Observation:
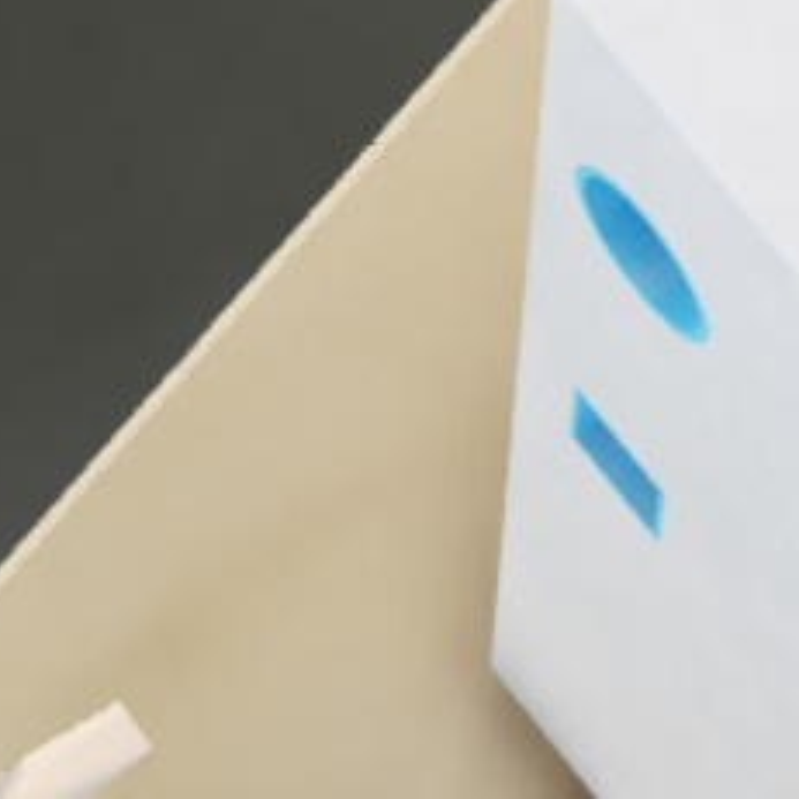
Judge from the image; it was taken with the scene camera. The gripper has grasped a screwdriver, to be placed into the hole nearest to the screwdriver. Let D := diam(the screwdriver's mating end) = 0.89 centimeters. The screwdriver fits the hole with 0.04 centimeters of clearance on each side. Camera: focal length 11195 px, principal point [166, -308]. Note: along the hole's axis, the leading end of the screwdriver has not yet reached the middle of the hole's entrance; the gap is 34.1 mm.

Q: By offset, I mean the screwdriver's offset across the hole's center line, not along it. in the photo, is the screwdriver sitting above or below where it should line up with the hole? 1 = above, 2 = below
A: 2
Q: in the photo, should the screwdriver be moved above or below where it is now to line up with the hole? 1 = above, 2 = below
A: 1
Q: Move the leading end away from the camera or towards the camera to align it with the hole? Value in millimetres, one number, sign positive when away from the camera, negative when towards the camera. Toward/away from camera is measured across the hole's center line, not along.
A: -7.1
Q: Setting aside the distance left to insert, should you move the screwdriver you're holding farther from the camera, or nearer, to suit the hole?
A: Nearer
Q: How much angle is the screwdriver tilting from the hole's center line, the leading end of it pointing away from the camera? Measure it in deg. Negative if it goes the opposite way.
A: 7
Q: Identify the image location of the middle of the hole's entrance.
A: [641, 254]
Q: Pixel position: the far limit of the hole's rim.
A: [622, 268]
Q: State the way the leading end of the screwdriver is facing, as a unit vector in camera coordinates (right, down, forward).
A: [0.80, -0.48, 0.35]
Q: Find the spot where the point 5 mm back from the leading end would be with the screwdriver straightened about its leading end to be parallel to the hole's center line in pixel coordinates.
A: [56, 784]
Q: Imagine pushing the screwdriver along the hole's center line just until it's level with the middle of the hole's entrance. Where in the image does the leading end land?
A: [665, 347]
